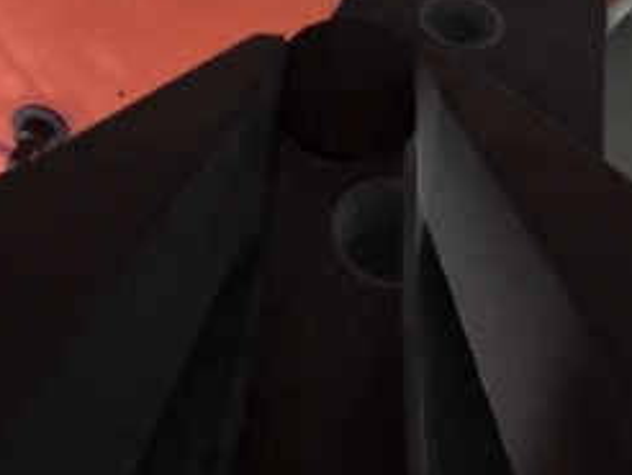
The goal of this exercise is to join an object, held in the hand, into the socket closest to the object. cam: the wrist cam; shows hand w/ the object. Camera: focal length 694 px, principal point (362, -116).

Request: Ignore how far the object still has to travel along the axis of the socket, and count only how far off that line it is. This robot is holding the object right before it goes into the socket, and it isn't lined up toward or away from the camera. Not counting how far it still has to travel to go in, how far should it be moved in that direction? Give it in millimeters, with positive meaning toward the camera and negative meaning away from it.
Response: +1 mm
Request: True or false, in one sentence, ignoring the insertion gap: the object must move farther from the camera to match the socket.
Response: False, it must not move farther from the camera.
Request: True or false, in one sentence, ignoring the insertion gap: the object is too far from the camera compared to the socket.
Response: True, it is too far from the camera.
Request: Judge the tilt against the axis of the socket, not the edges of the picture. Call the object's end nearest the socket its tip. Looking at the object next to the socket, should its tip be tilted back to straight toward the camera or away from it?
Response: Its tip should be tilted back toward the camera.
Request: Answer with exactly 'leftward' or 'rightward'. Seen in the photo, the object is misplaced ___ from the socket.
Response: leftward
